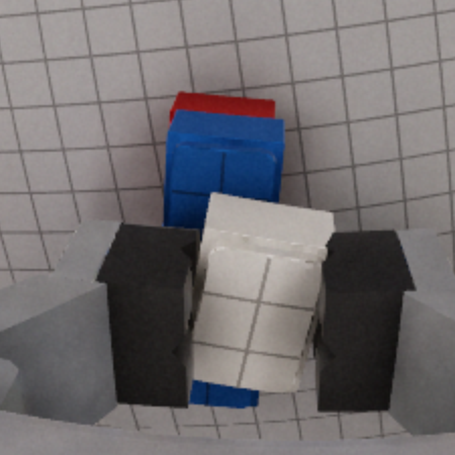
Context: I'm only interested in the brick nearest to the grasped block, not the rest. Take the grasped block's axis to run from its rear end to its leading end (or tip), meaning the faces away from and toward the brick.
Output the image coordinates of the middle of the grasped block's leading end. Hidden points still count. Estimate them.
(255, 277)
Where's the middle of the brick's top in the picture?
(214, 293)
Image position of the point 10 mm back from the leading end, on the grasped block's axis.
(253, 319)
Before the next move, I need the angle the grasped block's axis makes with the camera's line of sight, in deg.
33.5°
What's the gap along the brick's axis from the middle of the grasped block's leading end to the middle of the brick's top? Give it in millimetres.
3.2 mm
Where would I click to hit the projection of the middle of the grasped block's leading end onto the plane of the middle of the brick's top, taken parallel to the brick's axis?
(256, 265)
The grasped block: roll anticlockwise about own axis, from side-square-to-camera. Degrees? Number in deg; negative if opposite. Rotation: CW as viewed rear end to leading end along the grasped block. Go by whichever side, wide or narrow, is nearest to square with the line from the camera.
-7.9
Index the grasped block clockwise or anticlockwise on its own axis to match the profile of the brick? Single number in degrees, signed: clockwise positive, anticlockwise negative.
-6.2
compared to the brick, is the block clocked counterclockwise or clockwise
clockwise
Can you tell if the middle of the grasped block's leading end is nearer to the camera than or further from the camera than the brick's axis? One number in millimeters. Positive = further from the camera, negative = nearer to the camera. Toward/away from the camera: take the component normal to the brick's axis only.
-5.8
